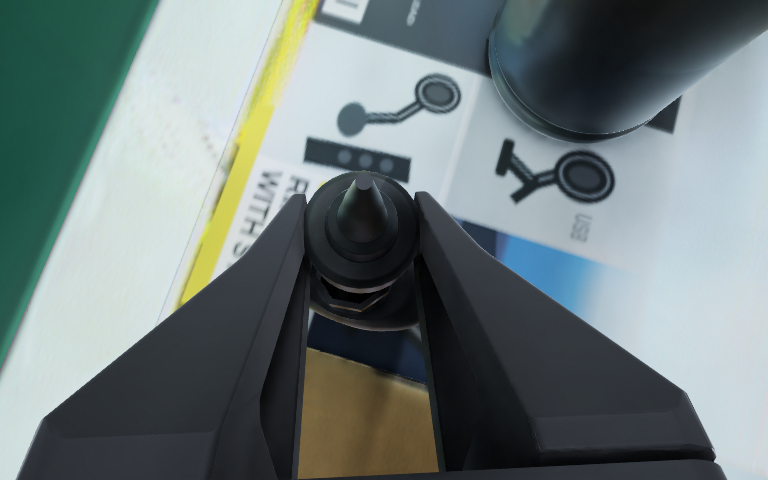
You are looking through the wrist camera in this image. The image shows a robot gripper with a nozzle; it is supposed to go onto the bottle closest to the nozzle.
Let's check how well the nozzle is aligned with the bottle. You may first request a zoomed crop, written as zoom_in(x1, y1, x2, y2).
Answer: zoom_in(280, 130, 500, 350)
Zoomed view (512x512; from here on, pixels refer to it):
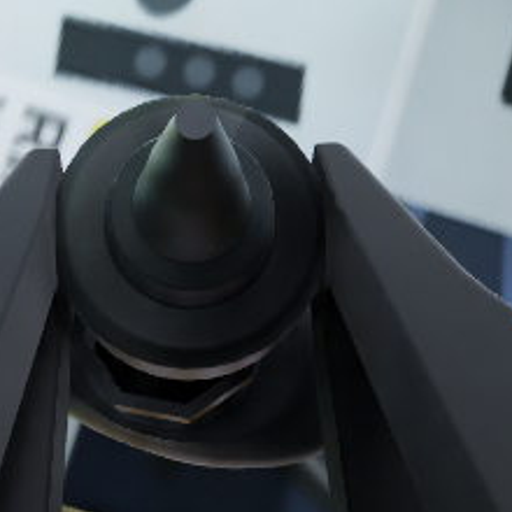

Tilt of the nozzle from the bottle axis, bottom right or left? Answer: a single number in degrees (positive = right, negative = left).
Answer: -1

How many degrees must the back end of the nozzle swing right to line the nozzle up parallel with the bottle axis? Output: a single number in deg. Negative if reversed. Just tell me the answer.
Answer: -1

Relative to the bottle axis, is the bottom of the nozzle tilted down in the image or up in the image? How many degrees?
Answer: Up, 1°

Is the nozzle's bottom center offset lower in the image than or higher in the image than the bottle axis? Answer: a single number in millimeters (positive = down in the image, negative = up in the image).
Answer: -7
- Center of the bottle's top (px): x=168, y=319
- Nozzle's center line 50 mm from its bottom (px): x=195, y=128
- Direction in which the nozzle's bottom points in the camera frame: [-0.05, 0.16, 0.99]
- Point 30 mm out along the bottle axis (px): x=160, y=274
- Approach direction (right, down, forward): [-0.04, 0.17, 0.98]

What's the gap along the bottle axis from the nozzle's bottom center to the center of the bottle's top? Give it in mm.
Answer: Hard to tell from nearly end-on: about 0 to 13 mm. A side view would help.
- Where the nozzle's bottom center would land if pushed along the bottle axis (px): x=189, y=258
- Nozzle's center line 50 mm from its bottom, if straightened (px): x=186, y=120
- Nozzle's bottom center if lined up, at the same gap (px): x=168, y=317
